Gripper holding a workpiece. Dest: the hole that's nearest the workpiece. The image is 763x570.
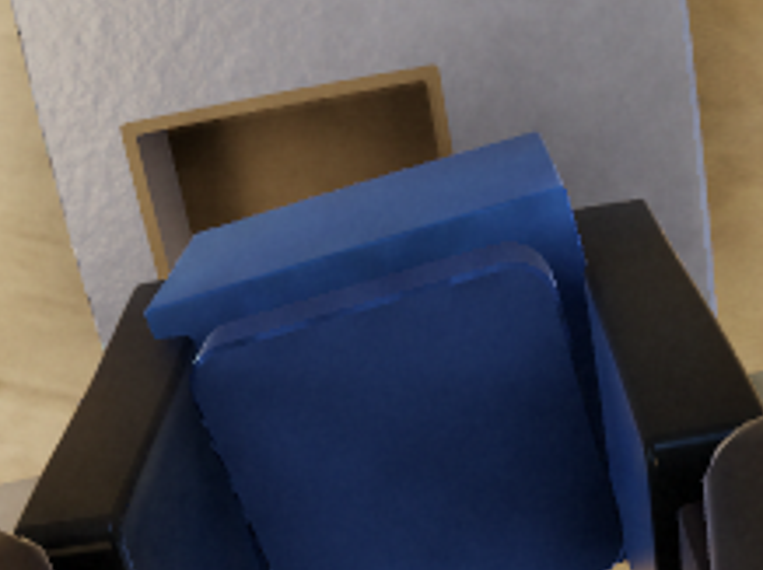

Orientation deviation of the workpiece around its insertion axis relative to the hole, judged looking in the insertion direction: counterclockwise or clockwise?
counterclockwise

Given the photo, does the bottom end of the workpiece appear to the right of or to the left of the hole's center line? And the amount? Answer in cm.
Right, 1.2 cm

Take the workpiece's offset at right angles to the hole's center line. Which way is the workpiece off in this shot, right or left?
It's off to the right.
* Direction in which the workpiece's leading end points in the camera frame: [-0.06, -0.35, 0.94]
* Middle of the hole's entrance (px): (307, 246)
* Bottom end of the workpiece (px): (416, 343)

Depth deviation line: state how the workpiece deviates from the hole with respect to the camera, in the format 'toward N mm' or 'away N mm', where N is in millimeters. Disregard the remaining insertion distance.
toward 2 mm

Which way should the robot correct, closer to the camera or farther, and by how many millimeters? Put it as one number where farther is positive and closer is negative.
+2 mm
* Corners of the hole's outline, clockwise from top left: (135, 135), (426, 79), (473, 353), (204, 398)
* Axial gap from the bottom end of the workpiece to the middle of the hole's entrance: 2.8 cm
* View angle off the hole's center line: 19°
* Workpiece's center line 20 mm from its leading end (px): (414, 447)
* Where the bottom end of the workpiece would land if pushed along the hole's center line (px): (413, 243)

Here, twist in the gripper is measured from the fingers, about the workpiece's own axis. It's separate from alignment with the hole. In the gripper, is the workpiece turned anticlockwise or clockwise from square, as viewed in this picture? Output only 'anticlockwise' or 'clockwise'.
anticlockwise

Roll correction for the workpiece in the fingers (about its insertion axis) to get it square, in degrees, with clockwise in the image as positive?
7°
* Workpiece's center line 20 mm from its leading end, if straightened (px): (420, 451)
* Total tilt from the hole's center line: 2°
